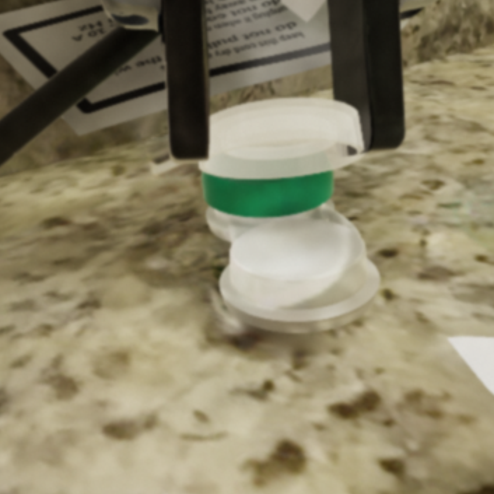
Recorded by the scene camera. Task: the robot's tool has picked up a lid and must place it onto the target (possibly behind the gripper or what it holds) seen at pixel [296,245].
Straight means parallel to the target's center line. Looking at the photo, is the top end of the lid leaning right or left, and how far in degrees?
Left, 2°
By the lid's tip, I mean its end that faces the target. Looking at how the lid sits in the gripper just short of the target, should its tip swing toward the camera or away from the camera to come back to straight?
Its tip should swing 34° away from the camera.
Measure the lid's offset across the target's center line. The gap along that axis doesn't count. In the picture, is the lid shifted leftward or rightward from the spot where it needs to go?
It's shifted leftward.
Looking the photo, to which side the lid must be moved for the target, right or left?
Right
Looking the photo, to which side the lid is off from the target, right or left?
Left
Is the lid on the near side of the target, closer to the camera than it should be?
No
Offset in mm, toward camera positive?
-3.4 mm
